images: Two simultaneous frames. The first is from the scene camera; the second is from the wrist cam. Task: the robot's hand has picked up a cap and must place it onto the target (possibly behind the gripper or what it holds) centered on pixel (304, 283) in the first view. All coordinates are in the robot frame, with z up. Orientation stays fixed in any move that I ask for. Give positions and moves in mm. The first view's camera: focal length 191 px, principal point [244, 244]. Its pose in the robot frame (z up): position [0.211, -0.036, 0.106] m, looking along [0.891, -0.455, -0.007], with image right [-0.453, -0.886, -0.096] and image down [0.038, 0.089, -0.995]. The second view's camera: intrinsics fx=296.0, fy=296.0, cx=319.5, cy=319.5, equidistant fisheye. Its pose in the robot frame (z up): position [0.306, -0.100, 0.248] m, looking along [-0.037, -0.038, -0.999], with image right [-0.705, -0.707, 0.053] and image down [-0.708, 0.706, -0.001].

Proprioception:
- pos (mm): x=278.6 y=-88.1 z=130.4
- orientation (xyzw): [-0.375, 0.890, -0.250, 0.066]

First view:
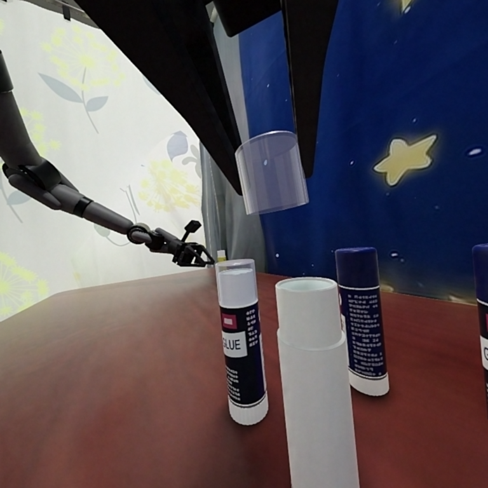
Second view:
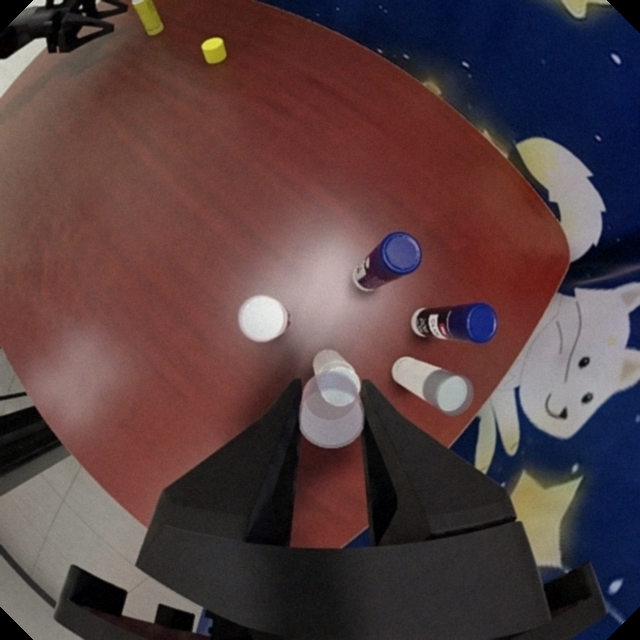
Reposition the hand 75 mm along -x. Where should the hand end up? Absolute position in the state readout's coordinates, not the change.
x=203.6 y=-88.1 z=130.4
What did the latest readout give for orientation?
[-0.375, 0.890, -0.250, 0.066]
